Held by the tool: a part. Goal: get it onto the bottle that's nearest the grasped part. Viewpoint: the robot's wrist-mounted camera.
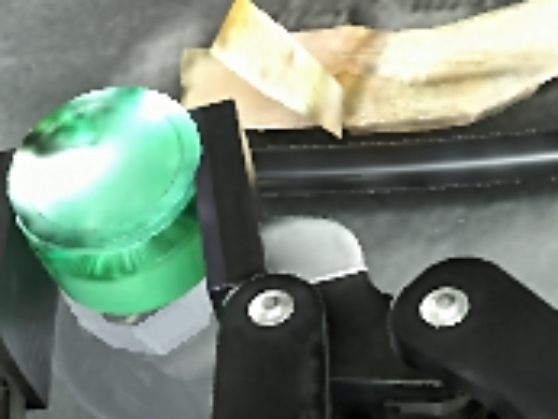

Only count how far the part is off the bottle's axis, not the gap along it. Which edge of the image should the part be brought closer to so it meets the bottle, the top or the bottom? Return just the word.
bottom

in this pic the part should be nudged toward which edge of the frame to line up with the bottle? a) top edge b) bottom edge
b

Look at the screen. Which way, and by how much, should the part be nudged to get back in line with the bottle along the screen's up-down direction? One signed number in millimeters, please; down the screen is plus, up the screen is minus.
+2.7 mm

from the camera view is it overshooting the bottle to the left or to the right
to the right

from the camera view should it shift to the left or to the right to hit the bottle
to the left

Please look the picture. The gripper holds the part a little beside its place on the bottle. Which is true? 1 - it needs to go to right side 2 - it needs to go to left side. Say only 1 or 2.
2

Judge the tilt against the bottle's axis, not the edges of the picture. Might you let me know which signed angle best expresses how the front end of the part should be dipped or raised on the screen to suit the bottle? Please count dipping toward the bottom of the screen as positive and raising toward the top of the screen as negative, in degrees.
-12°
